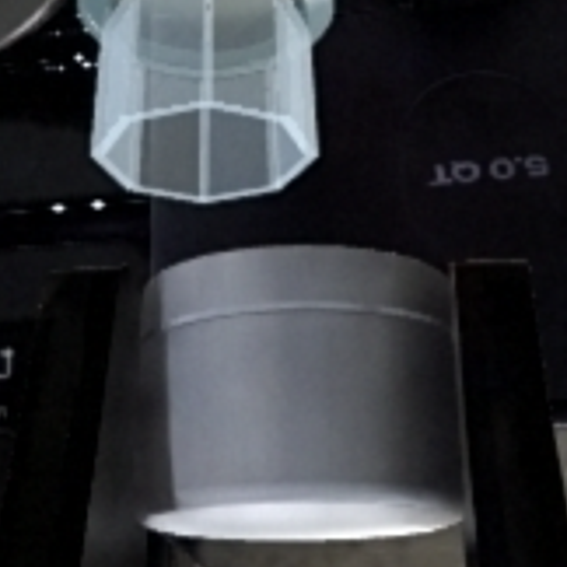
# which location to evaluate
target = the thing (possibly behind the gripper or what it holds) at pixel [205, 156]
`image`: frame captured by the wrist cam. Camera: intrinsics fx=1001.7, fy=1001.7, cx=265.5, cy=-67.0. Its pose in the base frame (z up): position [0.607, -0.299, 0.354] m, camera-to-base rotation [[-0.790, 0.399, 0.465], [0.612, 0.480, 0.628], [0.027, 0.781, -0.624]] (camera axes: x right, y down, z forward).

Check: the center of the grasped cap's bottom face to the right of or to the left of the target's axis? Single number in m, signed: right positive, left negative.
0.0097

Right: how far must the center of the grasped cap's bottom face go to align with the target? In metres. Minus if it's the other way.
-0.0097

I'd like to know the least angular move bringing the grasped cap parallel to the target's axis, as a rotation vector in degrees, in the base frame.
[1, -2, 0]

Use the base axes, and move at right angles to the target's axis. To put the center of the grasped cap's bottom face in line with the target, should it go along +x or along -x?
+x

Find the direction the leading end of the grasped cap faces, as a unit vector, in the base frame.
[-0.04, -0.03, -1.00]

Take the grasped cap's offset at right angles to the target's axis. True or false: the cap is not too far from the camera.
True

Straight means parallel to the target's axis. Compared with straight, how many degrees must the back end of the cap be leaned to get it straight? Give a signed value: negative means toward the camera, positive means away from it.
-2°

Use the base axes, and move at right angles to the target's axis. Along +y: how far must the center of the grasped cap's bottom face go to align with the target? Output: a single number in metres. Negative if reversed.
-0.0029
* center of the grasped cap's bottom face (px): [297, 293]
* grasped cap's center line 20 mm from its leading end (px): [305, 521]
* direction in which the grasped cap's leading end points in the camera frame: [-0.01, -0.81, 0.59]
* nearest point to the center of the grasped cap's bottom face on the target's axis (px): [203, 308]
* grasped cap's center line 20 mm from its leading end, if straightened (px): [308, 520]
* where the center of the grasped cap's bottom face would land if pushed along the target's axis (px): [290, 138]
